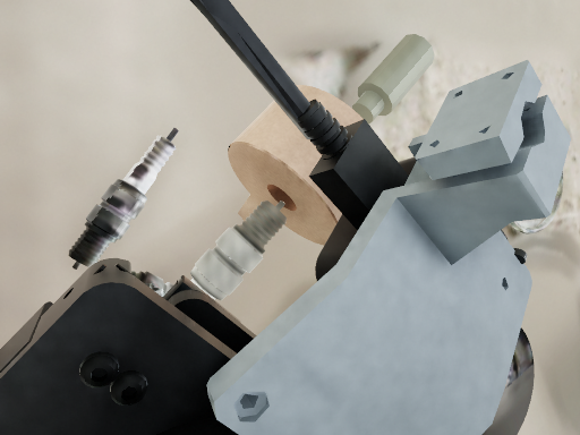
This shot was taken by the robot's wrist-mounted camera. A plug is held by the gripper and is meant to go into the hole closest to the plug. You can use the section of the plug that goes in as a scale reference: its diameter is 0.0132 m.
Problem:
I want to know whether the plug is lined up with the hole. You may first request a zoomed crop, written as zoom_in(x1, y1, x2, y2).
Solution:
zoom_in(190, 160, 330, 300)
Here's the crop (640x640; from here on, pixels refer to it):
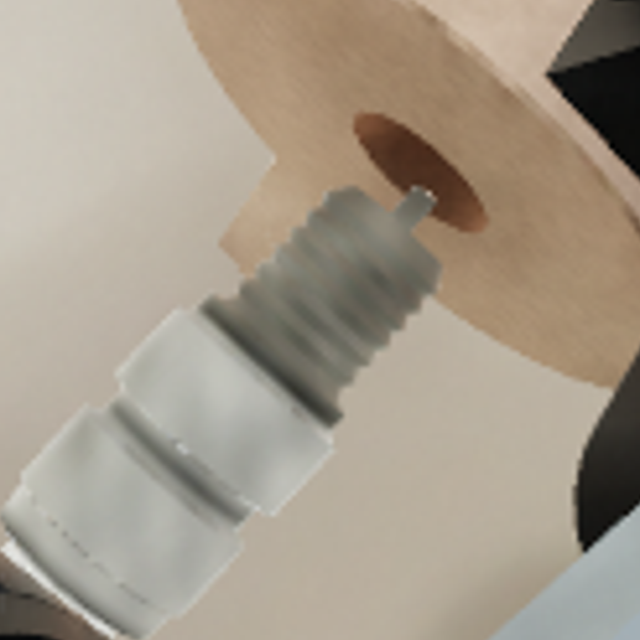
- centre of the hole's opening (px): (419, 173)
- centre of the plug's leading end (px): (430, 190)
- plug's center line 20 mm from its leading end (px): (273, 359)
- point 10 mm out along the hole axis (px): (346, 254)
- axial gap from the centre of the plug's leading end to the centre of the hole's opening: 1.2 mm
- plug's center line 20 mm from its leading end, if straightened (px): (279, 358)
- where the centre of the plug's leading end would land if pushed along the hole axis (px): (438, 181)
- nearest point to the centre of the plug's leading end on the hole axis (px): (411, 182)
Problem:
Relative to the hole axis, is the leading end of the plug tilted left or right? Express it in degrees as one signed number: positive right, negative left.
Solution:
1
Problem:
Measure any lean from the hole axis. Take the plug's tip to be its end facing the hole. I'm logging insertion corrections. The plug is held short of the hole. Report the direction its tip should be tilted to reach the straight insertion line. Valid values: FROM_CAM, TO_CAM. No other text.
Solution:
FROM_CAM
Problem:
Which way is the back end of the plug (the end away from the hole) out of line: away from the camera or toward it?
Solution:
Away from the camera
